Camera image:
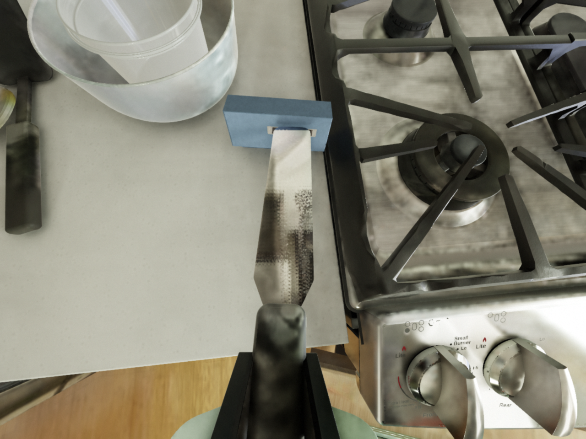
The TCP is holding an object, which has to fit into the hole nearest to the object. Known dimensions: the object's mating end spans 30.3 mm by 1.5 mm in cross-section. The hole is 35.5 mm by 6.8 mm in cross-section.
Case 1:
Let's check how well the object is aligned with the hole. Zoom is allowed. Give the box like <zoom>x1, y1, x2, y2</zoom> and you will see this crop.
<zoom>210, 70, 380, 240</zoom>
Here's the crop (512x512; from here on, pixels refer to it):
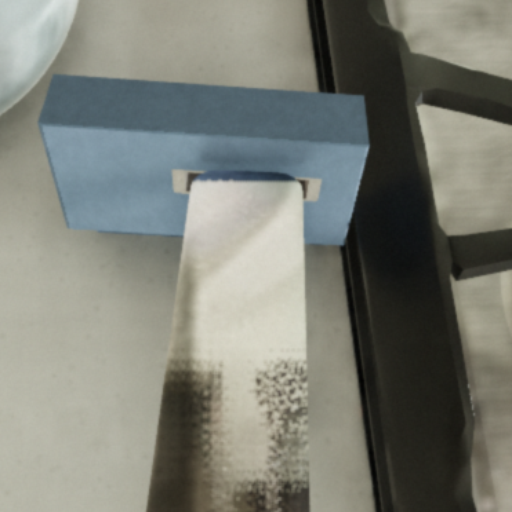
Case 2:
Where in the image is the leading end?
(247, 173)
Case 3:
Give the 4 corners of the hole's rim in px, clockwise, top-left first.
(184, 172), (309, 180), (305, 200), (185, 192)
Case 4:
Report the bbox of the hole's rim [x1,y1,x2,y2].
[184, 172, 309, 200]
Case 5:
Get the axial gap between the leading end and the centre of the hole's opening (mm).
4.1 mm
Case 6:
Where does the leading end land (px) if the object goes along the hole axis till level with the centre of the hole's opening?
(248, 163)
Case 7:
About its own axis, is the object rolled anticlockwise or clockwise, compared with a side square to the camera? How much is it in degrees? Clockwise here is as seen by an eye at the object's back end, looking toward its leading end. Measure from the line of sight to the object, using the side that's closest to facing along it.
Anticlockwise, 2 degrees
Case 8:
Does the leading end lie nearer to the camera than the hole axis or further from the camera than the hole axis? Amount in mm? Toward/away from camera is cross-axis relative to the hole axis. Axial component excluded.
Nearer, 7.5 mm
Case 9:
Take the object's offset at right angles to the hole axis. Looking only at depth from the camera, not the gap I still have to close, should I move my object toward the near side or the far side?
Toward the far side.
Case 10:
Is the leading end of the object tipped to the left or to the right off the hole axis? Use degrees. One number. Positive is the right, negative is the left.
0
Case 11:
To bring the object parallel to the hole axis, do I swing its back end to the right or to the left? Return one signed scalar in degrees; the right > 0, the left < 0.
0
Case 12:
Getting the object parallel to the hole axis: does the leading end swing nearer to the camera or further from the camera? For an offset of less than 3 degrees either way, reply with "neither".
neither
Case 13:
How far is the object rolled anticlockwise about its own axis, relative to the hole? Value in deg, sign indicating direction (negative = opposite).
+2
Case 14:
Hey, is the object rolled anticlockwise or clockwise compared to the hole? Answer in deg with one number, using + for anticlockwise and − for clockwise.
+2
